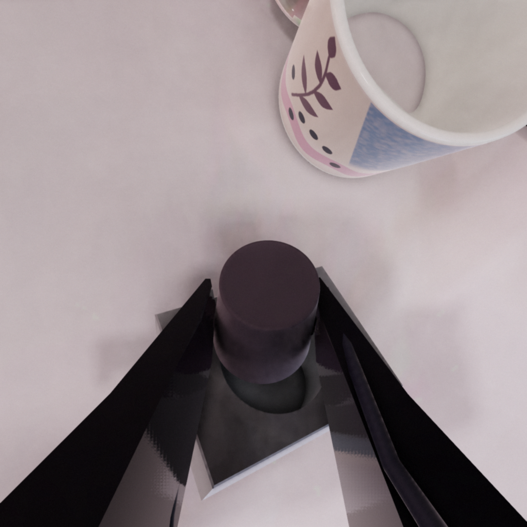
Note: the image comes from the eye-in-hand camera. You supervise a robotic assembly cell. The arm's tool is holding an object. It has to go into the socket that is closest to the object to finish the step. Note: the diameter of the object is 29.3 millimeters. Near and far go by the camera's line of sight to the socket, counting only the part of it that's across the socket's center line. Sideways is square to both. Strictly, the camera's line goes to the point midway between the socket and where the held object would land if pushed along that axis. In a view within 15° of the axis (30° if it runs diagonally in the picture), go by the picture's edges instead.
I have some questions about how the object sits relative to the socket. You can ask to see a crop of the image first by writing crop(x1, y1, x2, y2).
crop(160, 210, 410, 460)
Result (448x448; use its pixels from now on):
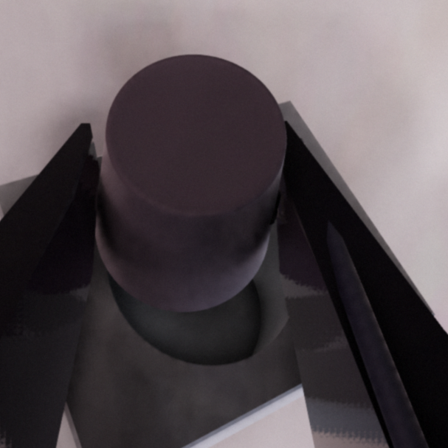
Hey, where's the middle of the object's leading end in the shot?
[182, 220]
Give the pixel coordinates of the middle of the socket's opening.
[204, 262]
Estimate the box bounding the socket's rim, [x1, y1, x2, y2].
[107, 178, 296, 364]
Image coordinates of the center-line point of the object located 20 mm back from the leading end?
[189, 175]
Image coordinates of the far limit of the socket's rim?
[239, 189]
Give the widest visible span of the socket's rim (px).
198
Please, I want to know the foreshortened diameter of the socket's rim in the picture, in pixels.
178
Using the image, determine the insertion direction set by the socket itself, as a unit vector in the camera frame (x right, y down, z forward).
[-0.21, 0.61, 0.77]
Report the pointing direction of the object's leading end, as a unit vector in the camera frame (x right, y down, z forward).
[-0.05, 0.49, 0.87]
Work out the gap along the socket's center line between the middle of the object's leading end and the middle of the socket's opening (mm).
7.3
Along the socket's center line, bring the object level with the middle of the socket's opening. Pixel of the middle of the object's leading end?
[174, 239]
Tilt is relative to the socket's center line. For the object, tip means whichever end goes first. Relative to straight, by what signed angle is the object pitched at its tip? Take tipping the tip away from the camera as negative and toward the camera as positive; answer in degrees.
-12°
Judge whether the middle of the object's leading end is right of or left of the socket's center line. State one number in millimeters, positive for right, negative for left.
-6.4
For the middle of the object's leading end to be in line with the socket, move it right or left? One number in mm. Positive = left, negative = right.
-6.4
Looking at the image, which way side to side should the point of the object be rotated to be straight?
Left
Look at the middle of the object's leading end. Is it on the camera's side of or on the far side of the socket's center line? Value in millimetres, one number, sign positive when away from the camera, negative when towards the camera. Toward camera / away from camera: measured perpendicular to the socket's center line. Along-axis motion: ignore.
1.3
